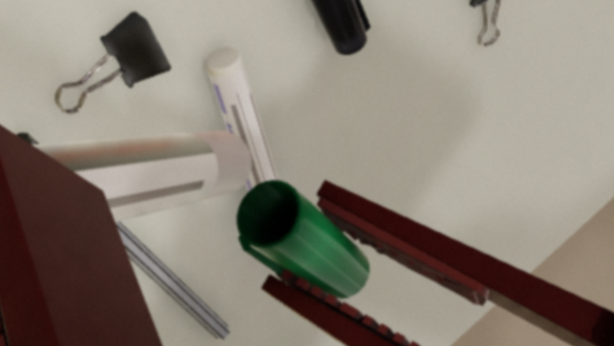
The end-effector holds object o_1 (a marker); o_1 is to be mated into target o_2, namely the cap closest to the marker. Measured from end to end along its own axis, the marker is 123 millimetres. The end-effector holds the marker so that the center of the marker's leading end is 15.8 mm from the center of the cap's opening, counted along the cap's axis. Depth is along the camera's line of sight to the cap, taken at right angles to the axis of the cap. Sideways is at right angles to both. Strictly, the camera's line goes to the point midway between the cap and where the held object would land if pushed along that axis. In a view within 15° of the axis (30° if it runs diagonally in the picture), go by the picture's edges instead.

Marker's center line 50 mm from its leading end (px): (133, 176)
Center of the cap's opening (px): (268, 213)
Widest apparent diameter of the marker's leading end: 64 px
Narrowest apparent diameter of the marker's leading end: 60 px
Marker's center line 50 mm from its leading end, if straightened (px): (89, 55)
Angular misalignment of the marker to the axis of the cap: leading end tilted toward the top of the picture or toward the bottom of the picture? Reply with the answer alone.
Up
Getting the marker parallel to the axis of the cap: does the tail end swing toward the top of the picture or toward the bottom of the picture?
Up
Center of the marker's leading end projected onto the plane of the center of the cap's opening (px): (256, 189)
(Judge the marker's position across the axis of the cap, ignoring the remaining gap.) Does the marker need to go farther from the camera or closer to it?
Closer to the camera, by 6.6 mm.
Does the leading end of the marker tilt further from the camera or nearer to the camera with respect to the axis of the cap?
Further
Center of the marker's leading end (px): (222, 162)
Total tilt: 28°
